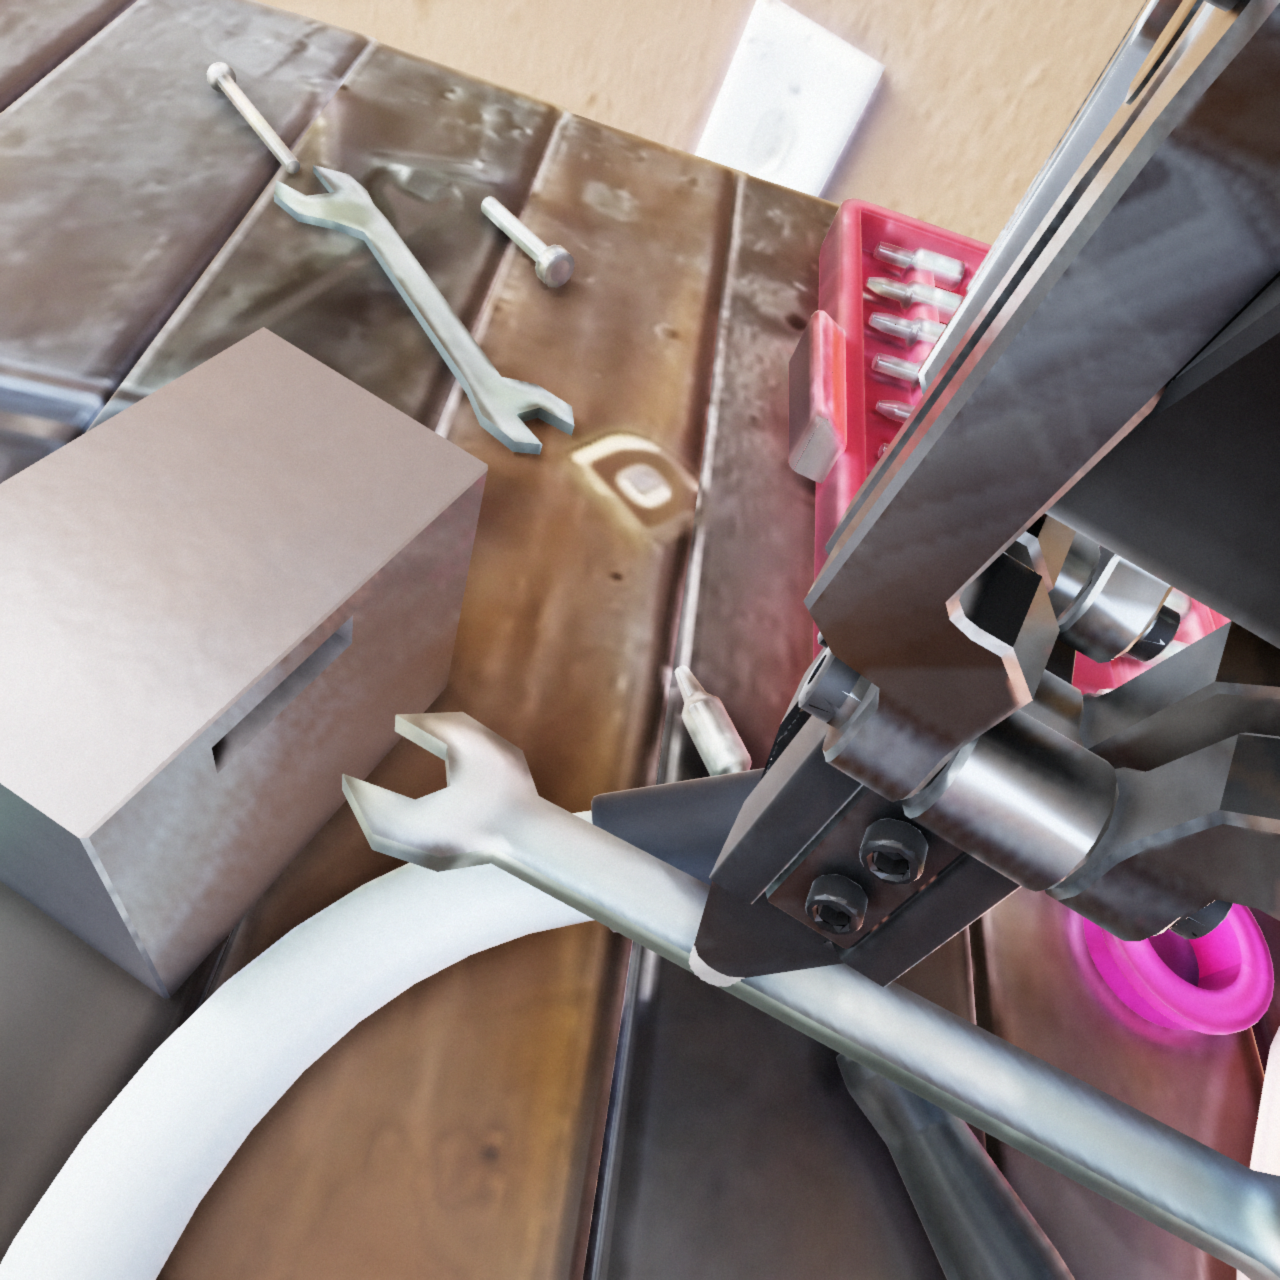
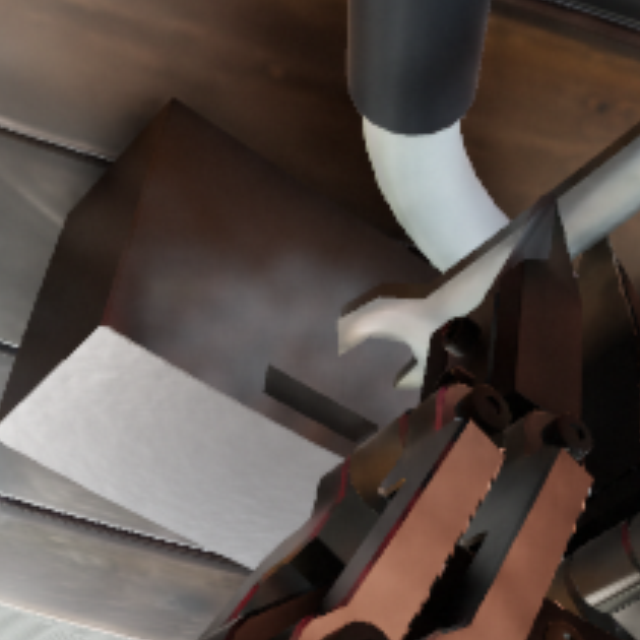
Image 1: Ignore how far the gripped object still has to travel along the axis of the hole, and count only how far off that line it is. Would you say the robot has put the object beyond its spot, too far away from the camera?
Yes
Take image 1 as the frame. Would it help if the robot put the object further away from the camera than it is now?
No
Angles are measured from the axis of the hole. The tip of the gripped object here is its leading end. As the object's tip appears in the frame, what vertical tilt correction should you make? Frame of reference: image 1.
Tip tilted up
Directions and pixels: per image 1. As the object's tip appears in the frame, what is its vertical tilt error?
Tip tilted down
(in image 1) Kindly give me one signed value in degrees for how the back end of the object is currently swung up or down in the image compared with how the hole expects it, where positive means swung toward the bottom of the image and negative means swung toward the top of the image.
-4°
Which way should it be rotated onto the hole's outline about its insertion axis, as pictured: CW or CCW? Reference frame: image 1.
CCW
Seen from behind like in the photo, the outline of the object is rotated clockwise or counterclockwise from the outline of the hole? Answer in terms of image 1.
clockwise
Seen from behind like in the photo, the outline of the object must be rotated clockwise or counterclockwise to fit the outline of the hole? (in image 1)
counterclockwise
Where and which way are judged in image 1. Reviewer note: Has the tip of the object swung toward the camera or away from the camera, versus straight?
The tip has swung 5° away from the camera.
